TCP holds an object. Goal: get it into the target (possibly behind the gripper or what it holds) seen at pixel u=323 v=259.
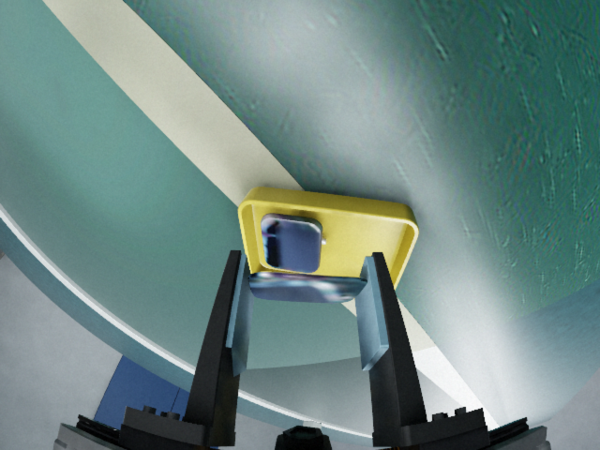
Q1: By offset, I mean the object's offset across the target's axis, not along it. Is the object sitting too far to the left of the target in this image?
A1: Yes

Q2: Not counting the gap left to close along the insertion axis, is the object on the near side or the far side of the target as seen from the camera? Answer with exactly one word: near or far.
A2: near

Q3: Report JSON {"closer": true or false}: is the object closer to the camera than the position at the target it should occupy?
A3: {"closer": true}

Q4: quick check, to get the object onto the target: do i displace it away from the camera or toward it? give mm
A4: away from the camera, 19.9 mm

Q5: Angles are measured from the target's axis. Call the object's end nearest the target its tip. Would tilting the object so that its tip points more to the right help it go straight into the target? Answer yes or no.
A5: yes

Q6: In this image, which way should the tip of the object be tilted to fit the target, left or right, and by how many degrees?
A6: Right, 9.3 degrees

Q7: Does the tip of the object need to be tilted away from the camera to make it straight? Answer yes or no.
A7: yes

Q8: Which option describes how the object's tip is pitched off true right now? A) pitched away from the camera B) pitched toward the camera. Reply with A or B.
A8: B
